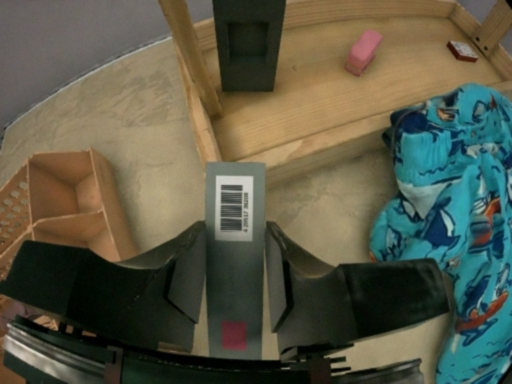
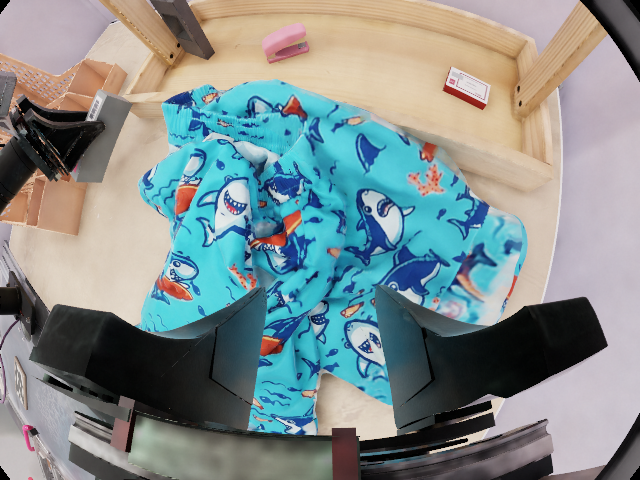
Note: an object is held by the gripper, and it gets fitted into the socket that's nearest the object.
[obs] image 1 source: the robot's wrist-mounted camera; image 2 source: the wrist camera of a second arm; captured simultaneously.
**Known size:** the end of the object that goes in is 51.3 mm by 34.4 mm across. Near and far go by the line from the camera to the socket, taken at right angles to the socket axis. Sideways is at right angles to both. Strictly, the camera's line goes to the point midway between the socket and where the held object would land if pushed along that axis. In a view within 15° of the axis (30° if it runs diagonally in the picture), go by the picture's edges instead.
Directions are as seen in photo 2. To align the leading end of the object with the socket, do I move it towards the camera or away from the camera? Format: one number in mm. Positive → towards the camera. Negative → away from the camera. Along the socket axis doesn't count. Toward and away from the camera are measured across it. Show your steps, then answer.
Photo 2: leading end at (115, 96), socket at (176, 27)
Photo 1: leading end at (237, 168), socket at (247, 44)
Let g be the gap along the axis, d the offset away from photo 2's camera, and s the offset to the right in photo 2
s ≈ -1.5 mm
In photo 2 it looks 123.3 mm out along the axis: 0.95 g + 0.32 d = 123.3
In photo 1 it looks -5.0 mm across the axis (right is positive): -0.83 d + 0.56 s = -5.0
Solving: g = 128.1 mm, d = 5.0 mm
=> 5.0

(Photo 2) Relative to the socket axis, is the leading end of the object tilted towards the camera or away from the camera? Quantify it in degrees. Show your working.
If it were straight, the object would be seen about 88° from end-on
It's seen about 97° from end-on
Its back end leans 97 - 88 = 9° away from the camera, so its leading end points towards the camera
=> Towards, 9°

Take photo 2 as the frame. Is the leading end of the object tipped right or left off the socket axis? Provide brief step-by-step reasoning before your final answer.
Leading end at (115, 96)
50 mm back along its center line: (100, 128)
If it were straight, that would be at (95, 126)
The difference has a component of 5.8 px right
At about 0.63 px/mm, that's 5.8 / 0.63 = 9.2 mm
Its back end leans asin(9.2 / 50) = 11° that way, so its leading end points left
=> Left
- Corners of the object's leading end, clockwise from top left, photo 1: (206, 161), (265, 162), (261, 174), (217, 173)
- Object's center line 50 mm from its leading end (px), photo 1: (235, 243)
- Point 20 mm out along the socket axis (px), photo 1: (246, 57)
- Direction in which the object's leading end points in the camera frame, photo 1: [0.02, -1.00, 0.07]
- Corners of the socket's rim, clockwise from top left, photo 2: (161, 13), (176, 16), (191, 41), (177, 36)
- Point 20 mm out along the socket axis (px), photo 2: (167, 36)
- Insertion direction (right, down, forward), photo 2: [0.56, -0.83, 0.03]
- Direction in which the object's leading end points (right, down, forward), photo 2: [0.56, -0.80, -0.21]
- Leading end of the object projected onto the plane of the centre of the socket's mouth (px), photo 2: (175, 27)
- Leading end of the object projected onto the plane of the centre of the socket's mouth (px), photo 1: (241, 45)
